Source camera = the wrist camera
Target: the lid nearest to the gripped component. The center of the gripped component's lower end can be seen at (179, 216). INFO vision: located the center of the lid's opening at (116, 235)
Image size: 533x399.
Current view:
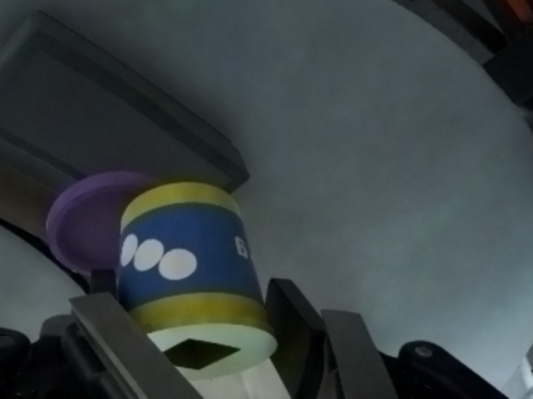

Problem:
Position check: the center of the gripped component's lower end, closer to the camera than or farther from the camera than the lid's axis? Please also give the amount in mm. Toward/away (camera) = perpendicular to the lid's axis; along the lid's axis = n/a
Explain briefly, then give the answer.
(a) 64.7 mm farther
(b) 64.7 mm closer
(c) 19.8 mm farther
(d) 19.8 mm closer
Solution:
Leading end at (179, 216), lid at (116, 235)
Gap along the axis ≈ 15.6 mm
Pushed straight in, it lands at (172, 185)
Its miss has a component of 40.5 px closer to the camera
Scale that way ≈ 2.05 px/mm
Offset = 40.5 / 2.05 = 19.8 mm
Answer: d

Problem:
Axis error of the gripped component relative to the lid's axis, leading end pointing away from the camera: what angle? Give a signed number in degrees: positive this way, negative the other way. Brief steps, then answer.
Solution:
If it were straight, the gripped component would be seen about 45° from end-on
It's seen about 56° from end-on
Its back end leans 56 - 45 = 11° farther from the camera, so its leading end points closer to the camera
Answer: -11

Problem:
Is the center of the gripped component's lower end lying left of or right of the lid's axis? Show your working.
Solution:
Leading end at (179, 216), lid at (116, 235)
Gap along the axis ≈ 15.6 mm
Pushed straight in, it lands at (172, 185)
Its miss has a component of 63.6 px right
Scale that way ≈ 2.83 px/mm
Offset = 63.6 / 2.83 = 22.5 mm
Answer: Right

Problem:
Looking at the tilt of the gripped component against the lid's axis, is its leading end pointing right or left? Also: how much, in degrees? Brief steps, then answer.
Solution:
Leading end at (179, 216)
30 mm back along its center line: (188, 300)
If it were straight, that would be at (195, 288)
The difference has a component of 7.0 px left
At about 3.42 px/mm, that's 7.0 / 3.42 = 2.0 mm
Its back end leans asin(2.0 / 30) = 4° that way, so its leading end points right
Answer: 4° right

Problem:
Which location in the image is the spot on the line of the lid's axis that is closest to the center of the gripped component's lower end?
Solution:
(119, 266)
